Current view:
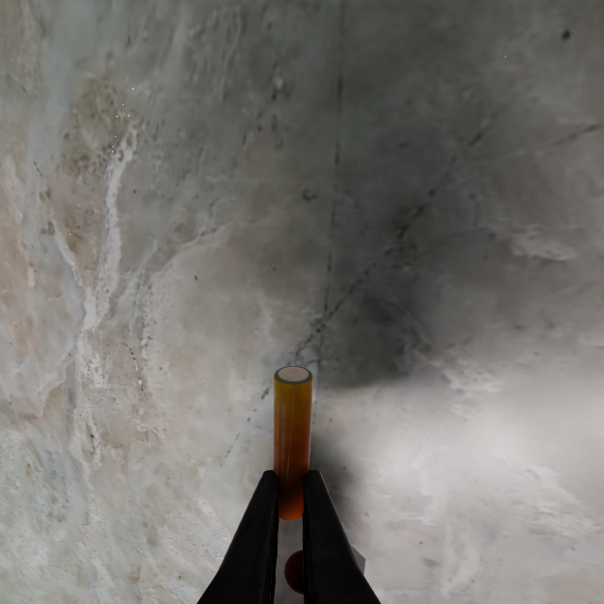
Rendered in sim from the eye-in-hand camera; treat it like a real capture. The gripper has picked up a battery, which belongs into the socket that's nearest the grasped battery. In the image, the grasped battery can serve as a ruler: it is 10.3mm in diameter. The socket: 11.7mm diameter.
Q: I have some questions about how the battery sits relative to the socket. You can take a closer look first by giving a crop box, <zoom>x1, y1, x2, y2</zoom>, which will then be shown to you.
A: <zoom>170, 364, 410, 604</zoom>
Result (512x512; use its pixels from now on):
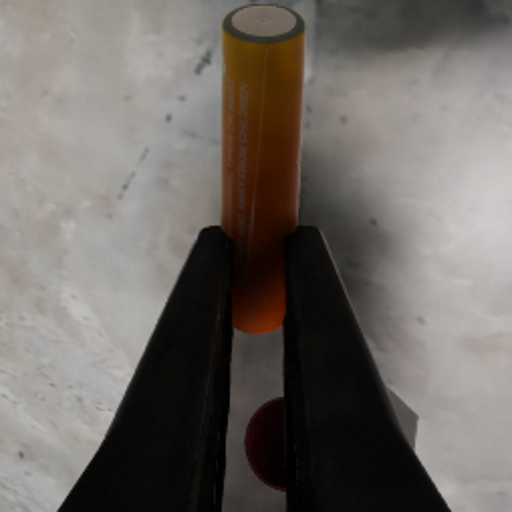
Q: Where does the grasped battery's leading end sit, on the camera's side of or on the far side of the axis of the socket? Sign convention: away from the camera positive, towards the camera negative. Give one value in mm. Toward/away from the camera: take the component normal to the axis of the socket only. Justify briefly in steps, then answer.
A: Leading end at [256, 309], socket at [289, 441]
Gap along the axis ≈ 19.7 mm
Pushed straight in, it lands at [253, 416]
Its miss has a component of 23.3 px away from the camera
Scale that way ≈ 7.3 px/mm
Offset = 23.3 / 7.3 = 3.2 mm
=> 3.2
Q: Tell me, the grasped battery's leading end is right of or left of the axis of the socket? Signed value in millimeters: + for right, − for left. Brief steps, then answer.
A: Leading end at [256, 309], socket at [289, 441]
Gap along the axis ≈ 19.7 mm
Pushed straight in, it lands at [253, 416]
Its miss has a component of 37.3 px left
Scale that way ≈ 6.98 px/mm
Offset = 37.3 / 6.98 = 5.3 mm
=> -5.3
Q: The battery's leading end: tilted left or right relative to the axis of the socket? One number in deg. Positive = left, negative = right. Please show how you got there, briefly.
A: Leading end at [256, 309]
30 mm back along its center line: [261, 121]
If it were straight, that would be at [262, 122]
The difference has a component of 1.3 px left
At about 7.91 px/mm, that's 1.3 / 7.91 = 0.2 mm
Its tail end leans asin(0.2 / 30) = 0° that way
=> 0
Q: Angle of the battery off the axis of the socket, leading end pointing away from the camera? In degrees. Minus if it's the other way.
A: -1
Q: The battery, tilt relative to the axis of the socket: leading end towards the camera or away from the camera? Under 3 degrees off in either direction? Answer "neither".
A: neither
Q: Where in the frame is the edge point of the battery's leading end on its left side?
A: [220, 307]
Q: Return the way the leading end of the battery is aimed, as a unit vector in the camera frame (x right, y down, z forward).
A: [-0.03, 0.96, 0.27]
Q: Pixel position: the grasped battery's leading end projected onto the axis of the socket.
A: [295, 332]
